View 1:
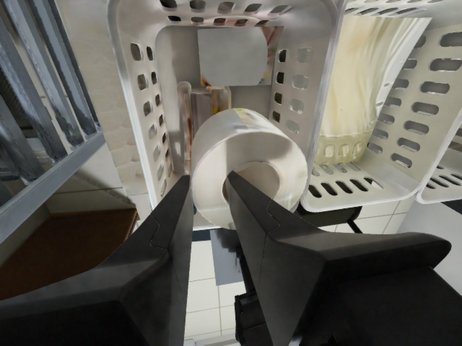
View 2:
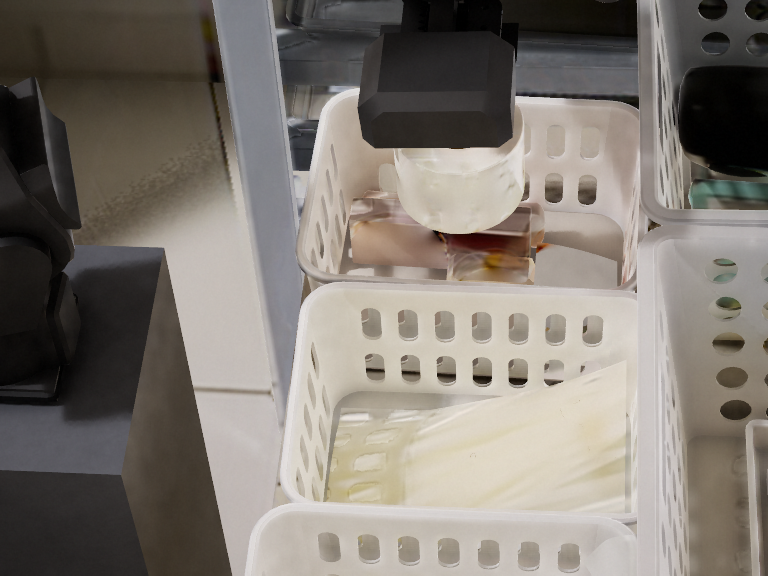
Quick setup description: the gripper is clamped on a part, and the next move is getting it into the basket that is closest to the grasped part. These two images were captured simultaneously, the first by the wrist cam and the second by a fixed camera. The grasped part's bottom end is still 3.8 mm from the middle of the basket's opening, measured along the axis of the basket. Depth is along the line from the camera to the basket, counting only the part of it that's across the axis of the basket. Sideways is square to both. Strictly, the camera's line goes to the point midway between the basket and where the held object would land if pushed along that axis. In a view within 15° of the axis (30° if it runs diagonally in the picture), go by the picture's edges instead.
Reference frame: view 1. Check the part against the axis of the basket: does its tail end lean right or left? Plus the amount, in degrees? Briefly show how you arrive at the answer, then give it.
Leading end at [235, 153]
30 mm back along its center line: [246, 175]
If it were straight, that would be at [245, 175]
The difference has a component of 0.2 px right
At about 1.81 px/mm, that's 0.2 / 1.81 = 0.1 mm
Its tail end leans asin(0.1 / 30) = 0° that way
Answer: 0°

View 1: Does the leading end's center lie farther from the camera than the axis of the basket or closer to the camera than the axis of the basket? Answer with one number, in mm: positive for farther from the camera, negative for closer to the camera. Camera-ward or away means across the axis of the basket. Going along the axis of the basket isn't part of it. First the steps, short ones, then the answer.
View 1: leading end at [235, 153], basket at [231, 141]
View 2: leading end at [460, 184], basket at [476, 186]
Let g be the gap along the axis, d the offset away from view 1's camera, and s the offset to the right in view 1
s ≈ -0.5 mm
In view 1 it looks 8.7 mm out along the axis: 0.39 g + 0.92 d = 8.7
In view 2 it looks 1.1 mm out along the axis: 0.66 g - 0.23 d - 0.71 s = 1.1
Solving: g = 3.9 mm, d = 7.8 mm
Answer: 7.8

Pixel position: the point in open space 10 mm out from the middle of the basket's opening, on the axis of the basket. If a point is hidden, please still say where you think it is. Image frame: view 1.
[234, 146]

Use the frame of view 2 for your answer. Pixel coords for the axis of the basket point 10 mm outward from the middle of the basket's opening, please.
[476, 172]

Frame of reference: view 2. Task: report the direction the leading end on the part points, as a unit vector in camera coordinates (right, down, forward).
[0.06, 0.61, 0.79]

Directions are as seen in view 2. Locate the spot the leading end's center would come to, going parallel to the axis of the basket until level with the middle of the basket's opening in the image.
[460, 190]

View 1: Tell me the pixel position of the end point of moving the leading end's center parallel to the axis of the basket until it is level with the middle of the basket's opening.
[235, 150]

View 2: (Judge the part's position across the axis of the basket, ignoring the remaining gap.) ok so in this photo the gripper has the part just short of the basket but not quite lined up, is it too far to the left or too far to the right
too far to the left

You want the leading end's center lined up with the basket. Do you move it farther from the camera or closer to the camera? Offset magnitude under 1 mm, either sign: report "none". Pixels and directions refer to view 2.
Farther
